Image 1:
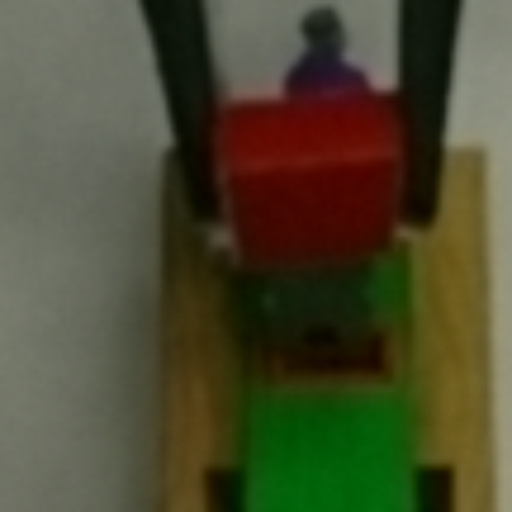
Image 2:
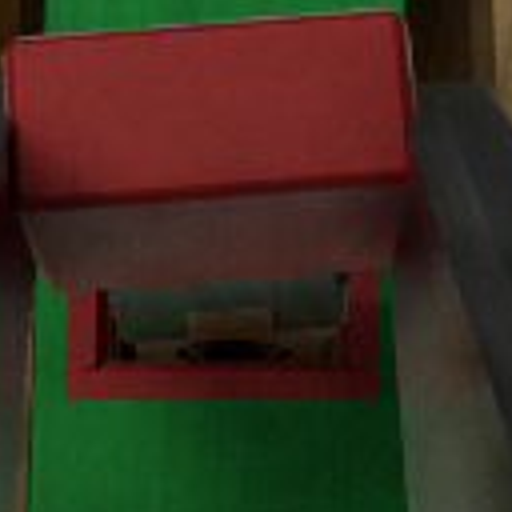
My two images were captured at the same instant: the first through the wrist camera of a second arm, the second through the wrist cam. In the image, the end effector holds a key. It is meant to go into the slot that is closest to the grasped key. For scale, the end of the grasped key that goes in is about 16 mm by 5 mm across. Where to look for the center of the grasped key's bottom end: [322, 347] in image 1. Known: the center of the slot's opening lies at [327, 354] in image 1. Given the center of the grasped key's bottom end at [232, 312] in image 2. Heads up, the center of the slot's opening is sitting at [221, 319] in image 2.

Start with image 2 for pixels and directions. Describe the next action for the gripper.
Swing the key's tail end 2.4° toward the top of the picture, pivoting on its lower end. Twist it 4.6° clockwise, as seen from its tail end. Move the key 0.9 mm to the left. Then guide it straight in.
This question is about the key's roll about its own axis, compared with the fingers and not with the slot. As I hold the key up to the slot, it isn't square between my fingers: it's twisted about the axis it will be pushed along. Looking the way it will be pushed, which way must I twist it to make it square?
Clockwise
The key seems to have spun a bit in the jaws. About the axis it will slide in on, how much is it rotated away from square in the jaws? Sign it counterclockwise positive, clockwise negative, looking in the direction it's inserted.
5.2°
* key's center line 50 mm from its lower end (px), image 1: [307, 139]
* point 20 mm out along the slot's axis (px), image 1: [326, 292]
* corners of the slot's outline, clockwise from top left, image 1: [274, 335], [380, 334], [381, 372], [274, 373]
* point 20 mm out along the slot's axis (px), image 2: [207, 243]
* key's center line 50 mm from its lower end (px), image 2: [210, 116]
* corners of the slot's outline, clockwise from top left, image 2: [103, 276], [340, 275], [341, 362], [101, 363]
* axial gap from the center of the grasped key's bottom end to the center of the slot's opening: 2.2 mm
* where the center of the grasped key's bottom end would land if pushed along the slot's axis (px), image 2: [233, 320]
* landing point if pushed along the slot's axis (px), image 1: [322, 353]
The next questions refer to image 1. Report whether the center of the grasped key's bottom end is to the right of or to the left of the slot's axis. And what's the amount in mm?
left, 0.9 mm
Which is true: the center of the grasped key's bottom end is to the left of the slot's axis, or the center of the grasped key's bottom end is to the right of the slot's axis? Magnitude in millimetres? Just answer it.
left, 0.9 mm
